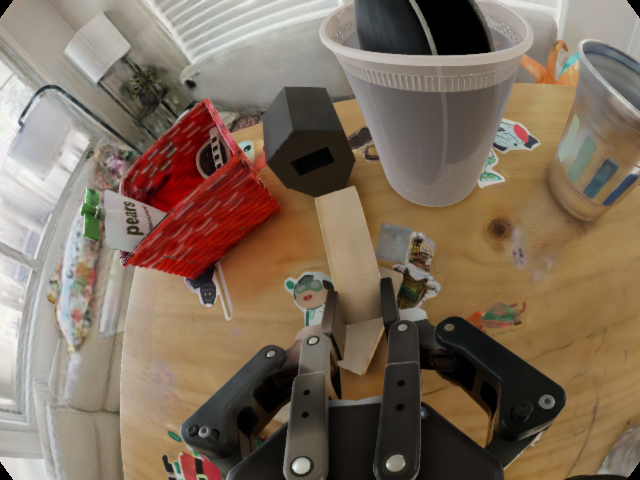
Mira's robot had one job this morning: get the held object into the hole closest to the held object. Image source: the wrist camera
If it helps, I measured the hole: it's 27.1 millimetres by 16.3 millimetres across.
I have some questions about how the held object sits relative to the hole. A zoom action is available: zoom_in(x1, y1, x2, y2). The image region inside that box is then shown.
zoom_in(210, 90, 490, 370)
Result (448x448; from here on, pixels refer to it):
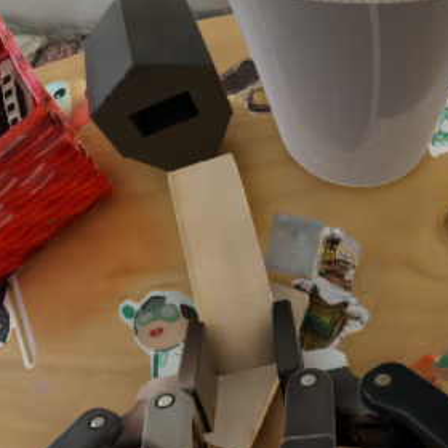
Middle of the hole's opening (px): x=164, y=115
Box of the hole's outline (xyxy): [127, 90, 200, 137]
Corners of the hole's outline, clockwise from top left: x=127, y=115, x=187, y=90, x=200, y=114, x=143, y=137
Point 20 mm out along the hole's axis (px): x=173, y=150
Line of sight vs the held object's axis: 65.6 deg
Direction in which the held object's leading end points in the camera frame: [-0.20, -0.94, 0.28]
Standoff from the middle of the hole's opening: 31.6 mm
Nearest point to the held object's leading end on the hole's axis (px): x=179, y=172
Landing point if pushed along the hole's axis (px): x=185, y=112

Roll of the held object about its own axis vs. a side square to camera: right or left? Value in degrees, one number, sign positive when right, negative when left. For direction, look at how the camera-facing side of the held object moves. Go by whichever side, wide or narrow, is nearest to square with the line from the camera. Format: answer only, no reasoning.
-7.4

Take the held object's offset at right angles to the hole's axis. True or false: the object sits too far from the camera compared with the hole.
True

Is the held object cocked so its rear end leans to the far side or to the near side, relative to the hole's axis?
Far side

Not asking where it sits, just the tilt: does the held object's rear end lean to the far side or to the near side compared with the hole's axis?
Far side
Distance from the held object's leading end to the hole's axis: 9.2 mm
